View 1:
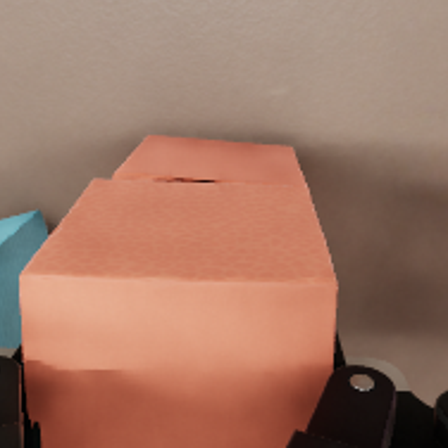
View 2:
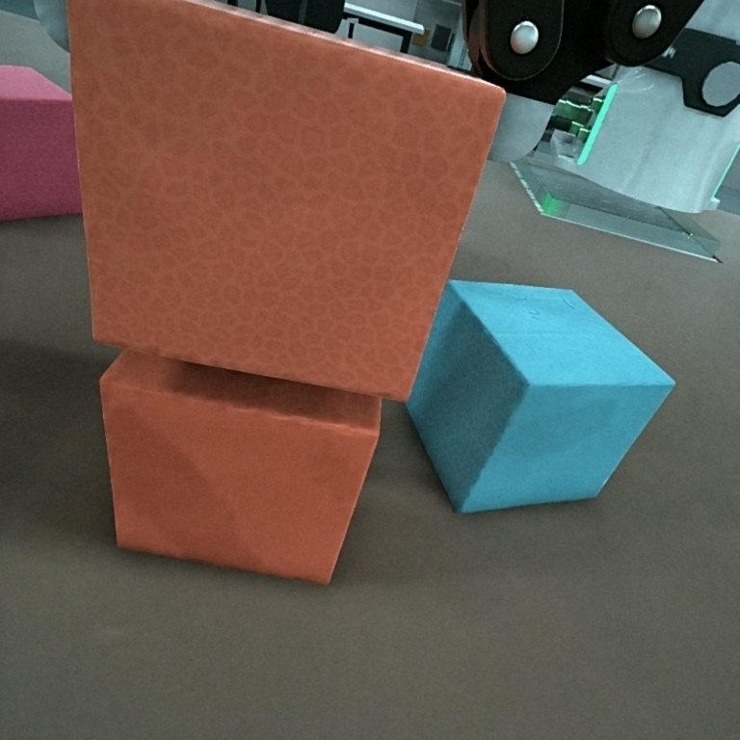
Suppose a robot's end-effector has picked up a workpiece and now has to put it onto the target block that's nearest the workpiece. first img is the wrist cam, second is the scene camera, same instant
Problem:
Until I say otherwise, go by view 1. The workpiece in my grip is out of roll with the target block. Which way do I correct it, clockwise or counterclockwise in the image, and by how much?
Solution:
Clockwise, by 5°.
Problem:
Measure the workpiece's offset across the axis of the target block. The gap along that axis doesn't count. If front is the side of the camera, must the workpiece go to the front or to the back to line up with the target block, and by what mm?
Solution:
To the back, 5 mm.
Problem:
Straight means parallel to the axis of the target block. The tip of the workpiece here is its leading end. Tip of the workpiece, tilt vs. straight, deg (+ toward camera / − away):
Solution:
3°
